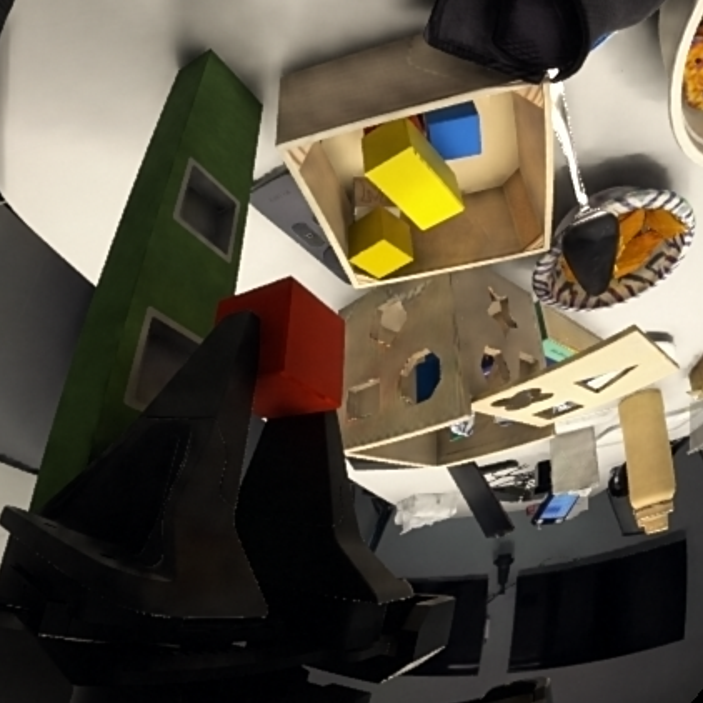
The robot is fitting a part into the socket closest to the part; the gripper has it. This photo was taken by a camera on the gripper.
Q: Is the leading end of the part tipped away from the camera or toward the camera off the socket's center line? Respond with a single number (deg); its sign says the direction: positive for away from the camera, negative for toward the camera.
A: +2.4

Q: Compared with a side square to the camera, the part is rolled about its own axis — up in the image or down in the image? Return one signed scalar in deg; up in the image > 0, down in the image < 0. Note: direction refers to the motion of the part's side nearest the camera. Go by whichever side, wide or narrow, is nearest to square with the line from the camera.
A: +31.5

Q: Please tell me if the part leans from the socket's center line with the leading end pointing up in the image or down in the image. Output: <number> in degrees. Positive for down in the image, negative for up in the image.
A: +1.7

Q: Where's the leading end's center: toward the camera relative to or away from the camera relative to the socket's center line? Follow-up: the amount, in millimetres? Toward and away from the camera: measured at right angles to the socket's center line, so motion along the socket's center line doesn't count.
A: away, 2 mm

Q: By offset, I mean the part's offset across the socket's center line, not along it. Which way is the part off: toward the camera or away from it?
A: Away from the camera, 2 mm.

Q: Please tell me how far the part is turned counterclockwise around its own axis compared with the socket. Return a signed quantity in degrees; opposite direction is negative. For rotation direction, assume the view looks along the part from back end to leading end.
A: -1.7
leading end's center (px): [241, 361]
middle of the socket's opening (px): [174, 372]
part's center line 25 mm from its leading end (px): [311, 344]
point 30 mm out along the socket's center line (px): [245, 360]
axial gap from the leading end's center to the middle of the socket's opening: 27 mm
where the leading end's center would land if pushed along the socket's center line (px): [178, 372]
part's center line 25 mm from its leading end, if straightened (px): [314, 347]
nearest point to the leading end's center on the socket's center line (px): [238, 361]
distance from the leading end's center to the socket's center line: 2 mm
